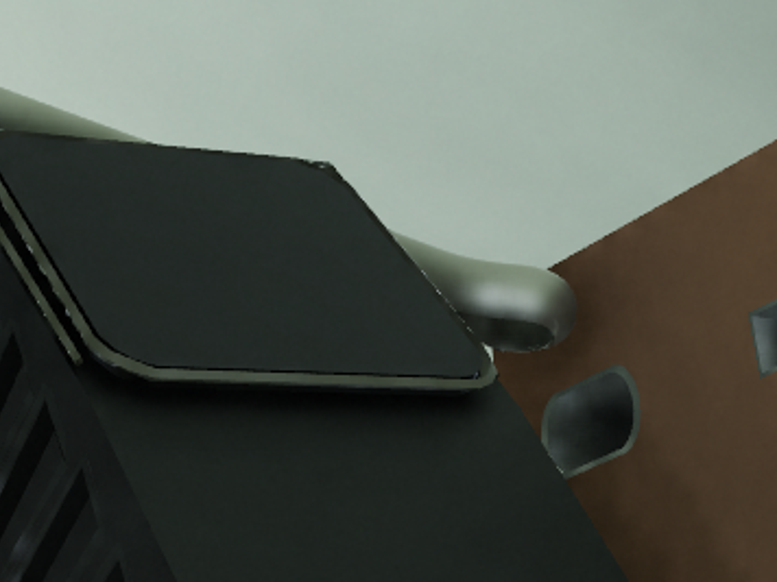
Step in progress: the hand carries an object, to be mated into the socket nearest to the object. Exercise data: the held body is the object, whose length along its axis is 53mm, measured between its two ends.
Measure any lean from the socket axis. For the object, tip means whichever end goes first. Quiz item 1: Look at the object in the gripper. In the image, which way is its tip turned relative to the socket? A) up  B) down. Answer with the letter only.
B
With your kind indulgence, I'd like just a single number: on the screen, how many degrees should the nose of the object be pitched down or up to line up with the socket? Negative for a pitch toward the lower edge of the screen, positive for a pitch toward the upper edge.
+9°
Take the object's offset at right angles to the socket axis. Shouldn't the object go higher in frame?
No
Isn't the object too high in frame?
Yes
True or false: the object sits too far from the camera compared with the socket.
True
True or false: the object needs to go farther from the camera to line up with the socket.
False
